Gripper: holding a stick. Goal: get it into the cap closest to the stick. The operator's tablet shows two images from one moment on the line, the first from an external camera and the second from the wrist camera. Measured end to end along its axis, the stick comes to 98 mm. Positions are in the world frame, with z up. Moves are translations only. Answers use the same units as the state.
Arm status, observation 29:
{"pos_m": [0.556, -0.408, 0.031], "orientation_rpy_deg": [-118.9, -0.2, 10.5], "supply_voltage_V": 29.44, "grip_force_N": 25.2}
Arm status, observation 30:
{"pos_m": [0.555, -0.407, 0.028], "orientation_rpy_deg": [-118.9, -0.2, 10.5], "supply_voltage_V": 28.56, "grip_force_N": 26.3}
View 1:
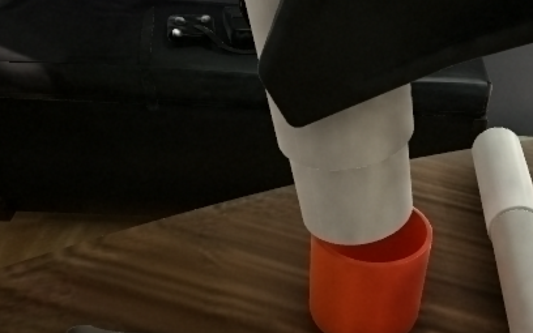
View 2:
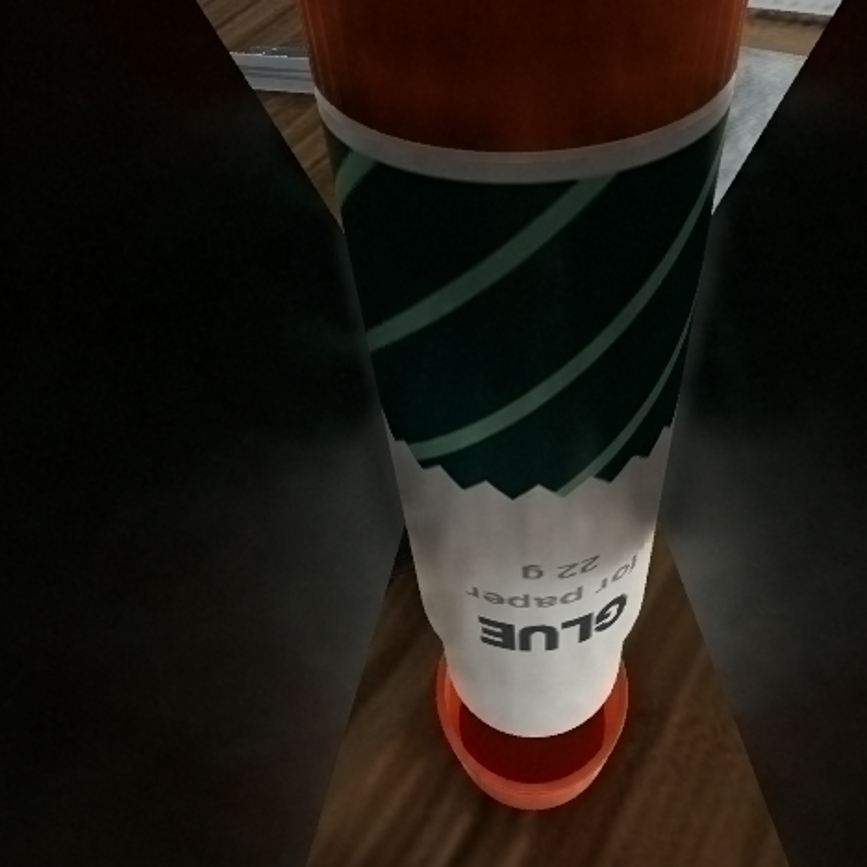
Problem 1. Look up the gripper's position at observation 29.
[0.556, -0.408, 0.031]
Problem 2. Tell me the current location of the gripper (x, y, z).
[0.555, -0.407, 0.028]
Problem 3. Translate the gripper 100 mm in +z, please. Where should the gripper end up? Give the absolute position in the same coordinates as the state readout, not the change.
[0.555, -0.407, 0.128]
